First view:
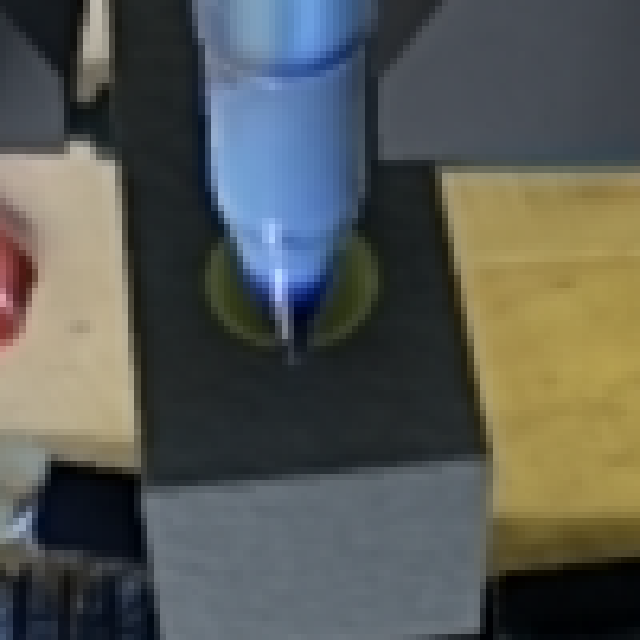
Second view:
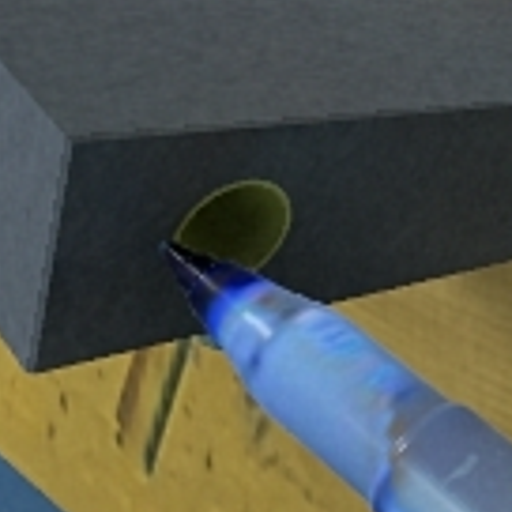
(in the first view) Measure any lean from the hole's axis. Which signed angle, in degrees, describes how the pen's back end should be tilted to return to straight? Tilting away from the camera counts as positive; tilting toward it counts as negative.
-10.4°
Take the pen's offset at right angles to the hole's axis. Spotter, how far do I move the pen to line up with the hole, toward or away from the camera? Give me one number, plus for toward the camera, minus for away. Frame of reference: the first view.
-6.6 mm
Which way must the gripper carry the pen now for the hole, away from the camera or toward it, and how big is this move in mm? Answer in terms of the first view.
Away from the camera, 6.6 mm.
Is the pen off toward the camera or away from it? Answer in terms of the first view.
toward
